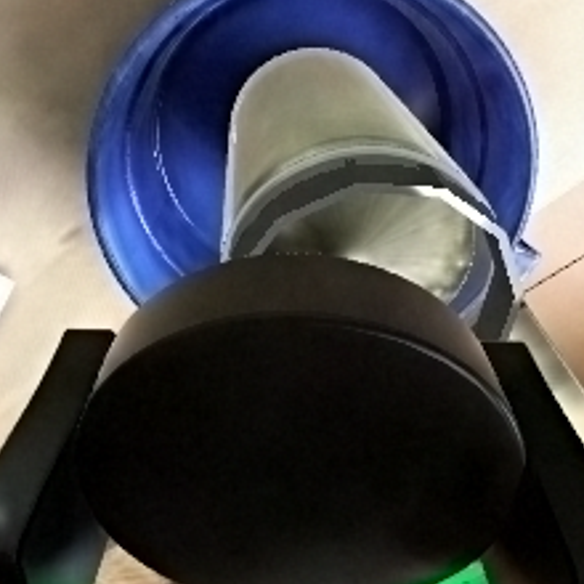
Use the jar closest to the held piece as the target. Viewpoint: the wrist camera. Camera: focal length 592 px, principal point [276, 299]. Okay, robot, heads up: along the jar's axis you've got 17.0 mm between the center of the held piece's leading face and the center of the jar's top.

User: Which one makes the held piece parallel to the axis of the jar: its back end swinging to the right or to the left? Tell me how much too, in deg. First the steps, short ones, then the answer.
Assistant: Leading end at [296, 416]
10 mm back along its center line: [297, 475]
If it were straight, that would be at [301, 476]
The difference has a component of 4.2 px to the left
At about 8.24 px/mm, that's 4.2 / 8.24 = 0.5 mm
Its back end leans asin(0.5 / 10) = 3° that way, so its leading end points to the right
Final answer: Right, 3°
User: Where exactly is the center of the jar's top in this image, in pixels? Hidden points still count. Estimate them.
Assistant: [373, 320]
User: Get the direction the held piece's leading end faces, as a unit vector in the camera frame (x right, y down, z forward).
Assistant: [0.02, -0.55, 0.84]
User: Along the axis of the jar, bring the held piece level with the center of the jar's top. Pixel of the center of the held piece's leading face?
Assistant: [290, 340]
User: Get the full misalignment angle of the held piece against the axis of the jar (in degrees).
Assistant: 3°
